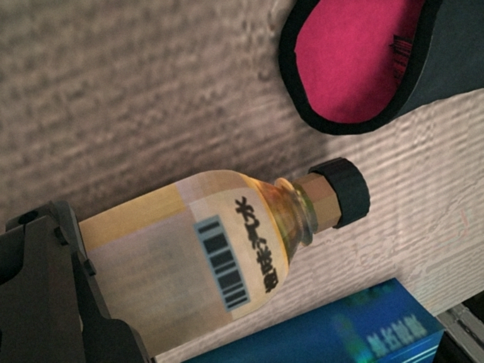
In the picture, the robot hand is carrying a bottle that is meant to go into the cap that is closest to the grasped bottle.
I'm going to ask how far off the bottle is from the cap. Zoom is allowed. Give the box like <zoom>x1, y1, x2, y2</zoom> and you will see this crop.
<zoom>130, 80, 380, 330</zoom>
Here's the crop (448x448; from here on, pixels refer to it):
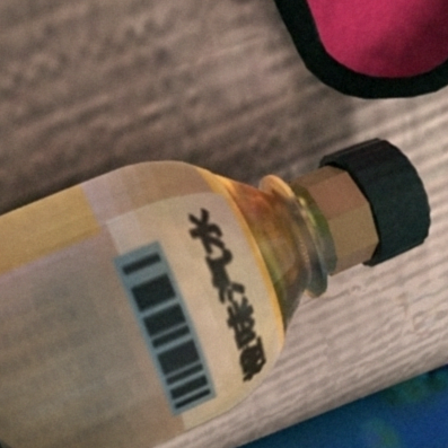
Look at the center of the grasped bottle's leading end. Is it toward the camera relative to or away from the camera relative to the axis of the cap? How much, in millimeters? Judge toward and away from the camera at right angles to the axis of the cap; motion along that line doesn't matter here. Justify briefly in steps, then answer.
Leading end at (348, 211), cap at (347, 210)
Gap along the axis ≈ 0.8 mm
Pushed straight in, it lands at (351, 210)
Its miss has a component of 3.5 px toward the camera
Scale that way ≈ 1.46 px/mm
Offset = 3.5 / 1.46 = 2.4 mm
Final answer: toward, 2.4 mm
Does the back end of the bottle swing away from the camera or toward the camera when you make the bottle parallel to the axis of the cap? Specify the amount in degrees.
away, 1 deg
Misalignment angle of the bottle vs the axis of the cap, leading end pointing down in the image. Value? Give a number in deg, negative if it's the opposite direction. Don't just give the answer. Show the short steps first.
Leading end at (348, 211)
50 mm back along its center line: (171, 287)
If it were straight, that would be at (169, 284)
The difference has a component of 3.9 px down in the image
At about 4.15 px/mm, that's 3.9 / 4.15 = 0.9 mm
Its back end leans asin(0.9 / 50) = 1° that way, so its leading end points up in the image
Final answer: -1
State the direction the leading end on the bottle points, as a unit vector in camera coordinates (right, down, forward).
[0.91, -0.36, 0.21]
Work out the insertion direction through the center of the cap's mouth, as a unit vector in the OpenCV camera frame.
[0.92, -0.35, 0.19]
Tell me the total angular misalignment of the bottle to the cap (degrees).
2 deg
